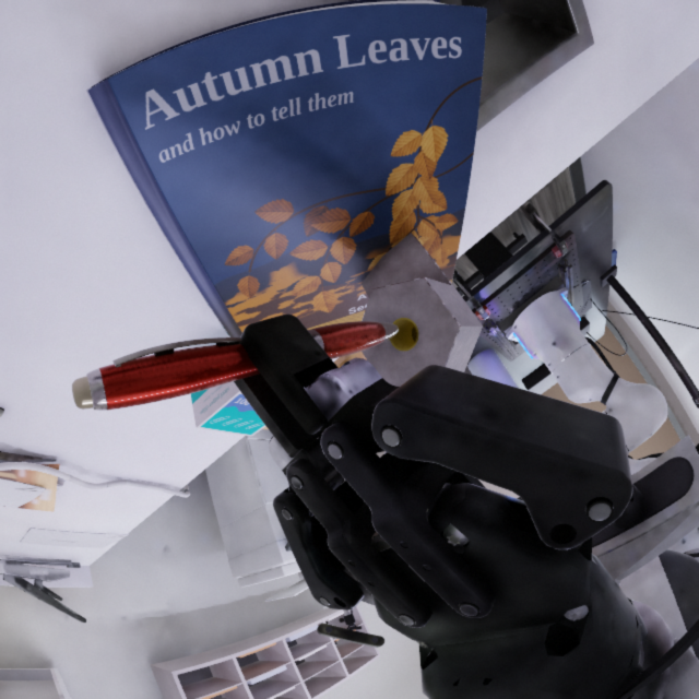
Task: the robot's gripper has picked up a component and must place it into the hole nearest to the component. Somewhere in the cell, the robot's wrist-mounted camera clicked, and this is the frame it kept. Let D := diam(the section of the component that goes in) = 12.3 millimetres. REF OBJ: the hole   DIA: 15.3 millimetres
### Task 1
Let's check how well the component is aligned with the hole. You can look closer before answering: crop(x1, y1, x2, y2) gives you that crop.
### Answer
crop(320, 280, 430, 390)
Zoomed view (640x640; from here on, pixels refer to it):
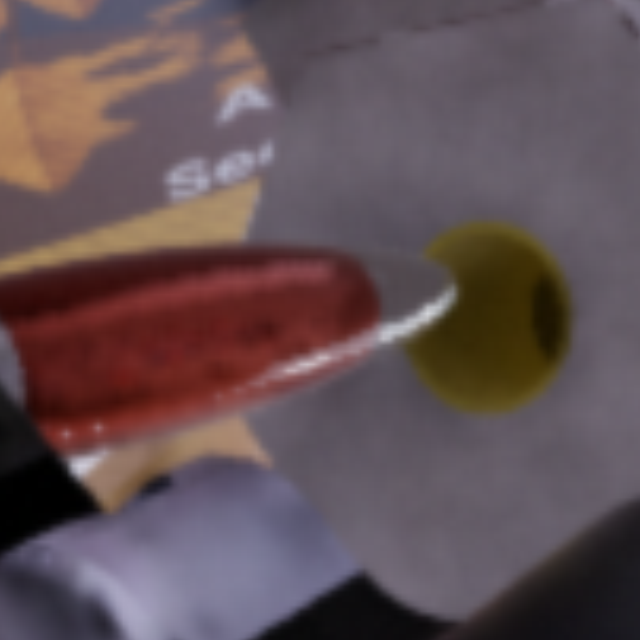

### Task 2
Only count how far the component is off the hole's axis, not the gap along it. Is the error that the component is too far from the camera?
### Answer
No

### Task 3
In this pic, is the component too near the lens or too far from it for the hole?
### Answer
Too near

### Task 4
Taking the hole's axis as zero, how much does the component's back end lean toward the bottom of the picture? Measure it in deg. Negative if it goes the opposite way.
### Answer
5.2

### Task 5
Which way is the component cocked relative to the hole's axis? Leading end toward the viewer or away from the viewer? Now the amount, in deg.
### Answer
toward, 6.4 deg

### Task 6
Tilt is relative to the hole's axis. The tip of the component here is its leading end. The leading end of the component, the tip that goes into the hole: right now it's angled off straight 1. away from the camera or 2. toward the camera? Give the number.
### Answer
2

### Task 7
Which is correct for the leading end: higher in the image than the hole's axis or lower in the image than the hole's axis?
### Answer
higher

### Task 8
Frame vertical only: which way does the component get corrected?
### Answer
Toward the bottom
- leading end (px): [440, 287]
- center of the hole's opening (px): [485, 318]
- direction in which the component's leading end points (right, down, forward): [0.67, -0.15, 0.73]
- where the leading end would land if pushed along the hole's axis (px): [507, 285]
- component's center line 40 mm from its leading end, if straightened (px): [151, 295]
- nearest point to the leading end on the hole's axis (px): [417, 322]
